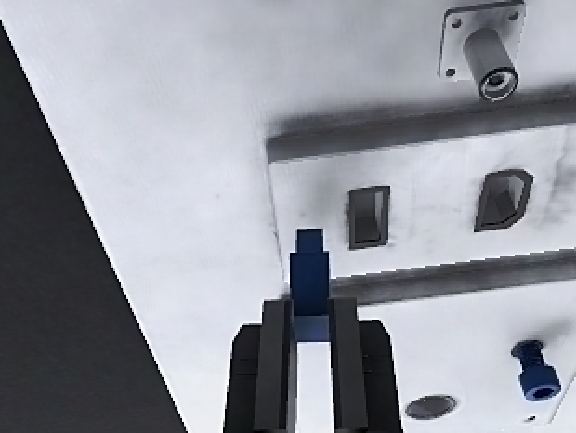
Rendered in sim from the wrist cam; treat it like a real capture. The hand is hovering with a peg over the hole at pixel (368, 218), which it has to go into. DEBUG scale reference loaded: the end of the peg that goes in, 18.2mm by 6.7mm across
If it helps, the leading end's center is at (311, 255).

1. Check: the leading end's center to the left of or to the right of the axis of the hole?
left

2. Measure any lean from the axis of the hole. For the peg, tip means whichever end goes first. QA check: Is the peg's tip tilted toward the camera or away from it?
The tip is tilted 7° away from the camera.

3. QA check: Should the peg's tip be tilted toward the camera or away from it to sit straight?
The tip should be tilted 7° toward the camera.

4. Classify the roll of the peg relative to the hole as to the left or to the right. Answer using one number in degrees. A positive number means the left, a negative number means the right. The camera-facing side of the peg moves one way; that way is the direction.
0

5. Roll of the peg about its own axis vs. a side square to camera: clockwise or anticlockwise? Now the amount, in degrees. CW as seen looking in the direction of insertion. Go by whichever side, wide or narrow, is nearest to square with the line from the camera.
anticlockwise, 3°

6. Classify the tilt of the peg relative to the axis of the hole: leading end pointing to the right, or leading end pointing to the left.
right

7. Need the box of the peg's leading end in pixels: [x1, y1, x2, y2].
[296, 228, 325, 280]

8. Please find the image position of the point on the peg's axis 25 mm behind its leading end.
(311, 326)

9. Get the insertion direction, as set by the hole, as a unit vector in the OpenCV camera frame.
[-0.09, -0.81, 0.58]

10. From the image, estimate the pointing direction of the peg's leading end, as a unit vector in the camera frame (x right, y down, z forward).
[0.03, -0.75, 0.66]

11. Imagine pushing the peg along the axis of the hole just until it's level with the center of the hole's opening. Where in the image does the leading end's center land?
(306, 225)
